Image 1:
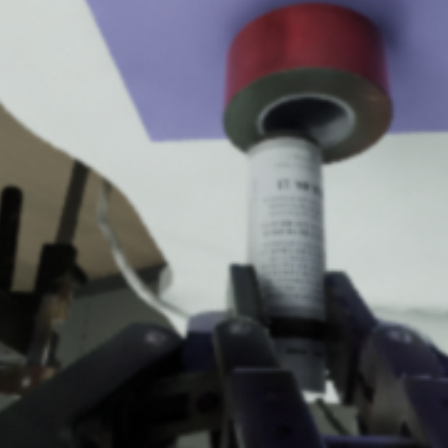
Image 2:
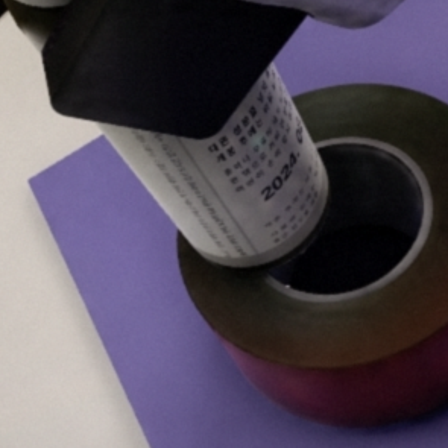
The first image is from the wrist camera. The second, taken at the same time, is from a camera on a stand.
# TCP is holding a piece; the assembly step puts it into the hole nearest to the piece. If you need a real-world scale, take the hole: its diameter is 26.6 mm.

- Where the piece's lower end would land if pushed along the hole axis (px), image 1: (284, 141)
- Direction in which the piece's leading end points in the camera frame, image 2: [0.39, 0.40, 0.83]
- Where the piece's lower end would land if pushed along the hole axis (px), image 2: (262, 215)
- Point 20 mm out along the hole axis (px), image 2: (304, 143)
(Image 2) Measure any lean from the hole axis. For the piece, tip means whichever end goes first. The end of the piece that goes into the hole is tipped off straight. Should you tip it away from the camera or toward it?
toward
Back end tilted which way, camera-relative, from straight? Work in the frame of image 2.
Toward the camera.
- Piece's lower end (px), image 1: (284, 146)
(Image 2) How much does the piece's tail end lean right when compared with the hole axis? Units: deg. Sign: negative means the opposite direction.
-3.2
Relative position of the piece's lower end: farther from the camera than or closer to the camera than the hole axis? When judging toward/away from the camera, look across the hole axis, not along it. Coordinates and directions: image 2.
Farther
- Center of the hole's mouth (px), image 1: (305, 124)
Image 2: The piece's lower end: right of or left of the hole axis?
Left
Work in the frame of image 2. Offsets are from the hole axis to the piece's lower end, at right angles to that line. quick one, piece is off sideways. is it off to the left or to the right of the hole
to the left
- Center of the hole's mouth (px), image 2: (334, 216)
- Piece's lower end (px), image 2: (259, 209)
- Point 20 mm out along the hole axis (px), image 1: (306, 180)
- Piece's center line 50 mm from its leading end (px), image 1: (285, 295)
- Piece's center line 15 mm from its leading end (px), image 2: (228, 160)
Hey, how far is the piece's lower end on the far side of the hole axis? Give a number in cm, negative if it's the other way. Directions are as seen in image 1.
0.94
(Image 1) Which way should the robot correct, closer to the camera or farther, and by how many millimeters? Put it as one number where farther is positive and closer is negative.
-9.4 mm
